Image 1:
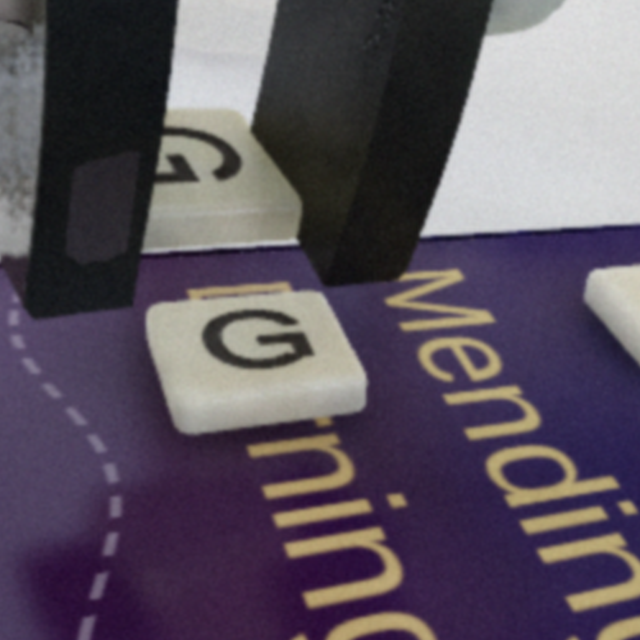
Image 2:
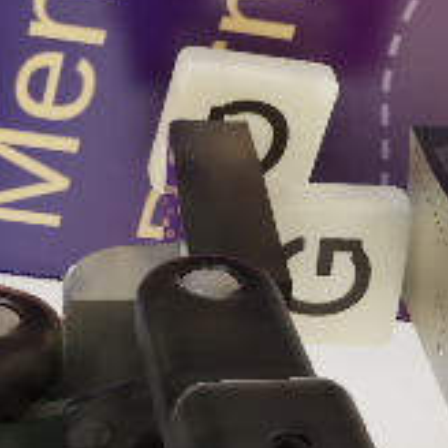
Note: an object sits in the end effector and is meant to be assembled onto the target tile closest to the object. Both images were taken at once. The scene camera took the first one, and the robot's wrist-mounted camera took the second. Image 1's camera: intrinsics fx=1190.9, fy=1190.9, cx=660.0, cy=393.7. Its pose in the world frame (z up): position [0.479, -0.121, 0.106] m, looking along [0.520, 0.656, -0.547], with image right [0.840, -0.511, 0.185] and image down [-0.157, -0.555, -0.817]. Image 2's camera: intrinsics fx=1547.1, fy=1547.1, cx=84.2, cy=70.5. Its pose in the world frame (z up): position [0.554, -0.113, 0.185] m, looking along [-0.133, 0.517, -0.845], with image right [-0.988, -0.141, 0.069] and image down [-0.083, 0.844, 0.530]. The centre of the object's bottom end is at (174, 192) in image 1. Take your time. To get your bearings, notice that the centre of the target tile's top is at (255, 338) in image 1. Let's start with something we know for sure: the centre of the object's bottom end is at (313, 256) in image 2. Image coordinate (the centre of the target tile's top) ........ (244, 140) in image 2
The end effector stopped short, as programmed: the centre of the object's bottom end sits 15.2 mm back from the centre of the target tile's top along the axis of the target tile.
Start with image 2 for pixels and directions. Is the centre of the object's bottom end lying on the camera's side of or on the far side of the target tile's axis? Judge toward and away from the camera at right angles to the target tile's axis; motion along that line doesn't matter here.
Far side
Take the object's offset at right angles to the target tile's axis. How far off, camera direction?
7 mm too far from the camera.
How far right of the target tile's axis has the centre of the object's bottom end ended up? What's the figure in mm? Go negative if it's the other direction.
+4
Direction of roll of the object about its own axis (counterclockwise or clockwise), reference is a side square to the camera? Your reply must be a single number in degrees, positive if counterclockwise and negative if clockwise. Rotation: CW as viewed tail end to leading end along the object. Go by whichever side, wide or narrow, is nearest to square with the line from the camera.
-19
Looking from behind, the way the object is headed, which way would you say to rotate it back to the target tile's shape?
Clockwise.
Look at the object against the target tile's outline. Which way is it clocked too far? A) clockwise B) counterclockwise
B
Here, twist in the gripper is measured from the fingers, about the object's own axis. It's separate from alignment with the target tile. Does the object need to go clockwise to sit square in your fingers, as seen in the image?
No
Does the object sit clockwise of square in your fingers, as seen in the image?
Yes
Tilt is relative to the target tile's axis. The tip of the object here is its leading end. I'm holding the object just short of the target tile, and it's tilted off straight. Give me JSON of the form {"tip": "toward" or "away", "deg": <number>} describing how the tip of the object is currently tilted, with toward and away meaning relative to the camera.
{"tip": "away", "deg": 8}
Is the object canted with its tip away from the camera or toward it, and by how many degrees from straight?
Tip away from the camera, 8°
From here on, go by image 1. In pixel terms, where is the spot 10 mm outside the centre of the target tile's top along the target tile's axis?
(255, 255)
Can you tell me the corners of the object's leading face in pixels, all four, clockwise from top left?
(41, 143), (236, 140), (305, 240), (99, 255)
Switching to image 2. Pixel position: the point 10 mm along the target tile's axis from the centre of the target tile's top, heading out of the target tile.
(258, 190)
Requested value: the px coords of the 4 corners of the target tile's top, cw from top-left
(184, 61), (344, 83), (300, 214), (147, 195)
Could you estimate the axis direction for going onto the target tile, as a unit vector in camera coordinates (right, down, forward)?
[-0.07, -0.53, 0.85]
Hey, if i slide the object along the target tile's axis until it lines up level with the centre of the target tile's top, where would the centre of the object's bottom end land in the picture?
(289, 177)
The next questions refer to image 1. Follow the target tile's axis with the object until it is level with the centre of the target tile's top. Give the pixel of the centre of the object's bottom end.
(179, 323)
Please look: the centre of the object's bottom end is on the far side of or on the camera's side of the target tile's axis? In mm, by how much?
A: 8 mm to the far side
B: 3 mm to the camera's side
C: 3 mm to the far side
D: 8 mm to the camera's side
C
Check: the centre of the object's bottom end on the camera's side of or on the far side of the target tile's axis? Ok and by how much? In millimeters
Far side, 3 mm
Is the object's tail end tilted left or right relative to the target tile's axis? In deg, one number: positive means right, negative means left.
+6
